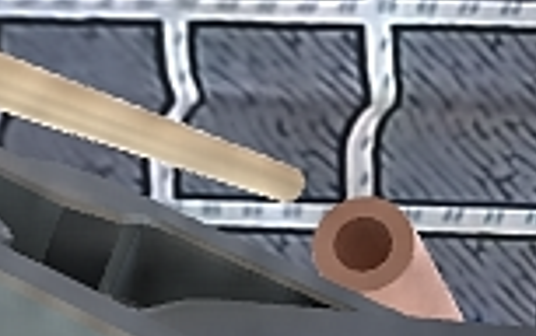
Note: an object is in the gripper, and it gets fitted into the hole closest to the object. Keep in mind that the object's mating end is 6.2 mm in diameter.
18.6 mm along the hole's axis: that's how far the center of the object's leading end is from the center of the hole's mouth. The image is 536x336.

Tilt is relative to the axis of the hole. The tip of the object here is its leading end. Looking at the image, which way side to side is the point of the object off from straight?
Right
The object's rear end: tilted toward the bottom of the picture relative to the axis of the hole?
Yes
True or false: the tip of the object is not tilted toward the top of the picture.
False
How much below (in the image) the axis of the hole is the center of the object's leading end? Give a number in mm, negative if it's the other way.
-4.4
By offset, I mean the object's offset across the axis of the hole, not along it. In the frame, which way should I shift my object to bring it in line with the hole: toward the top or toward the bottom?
bottom
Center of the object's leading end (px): (290, 185)
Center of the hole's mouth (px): (362, 243)
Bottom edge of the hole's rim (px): (366, 271)
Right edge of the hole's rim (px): (392, 239)
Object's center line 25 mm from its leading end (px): (215, 158)
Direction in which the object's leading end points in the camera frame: [0.60, 0.21, 0.77]
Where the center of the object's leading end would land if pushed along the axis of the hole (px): (317, 225)
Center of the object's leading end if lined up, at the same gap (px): (337, 203)
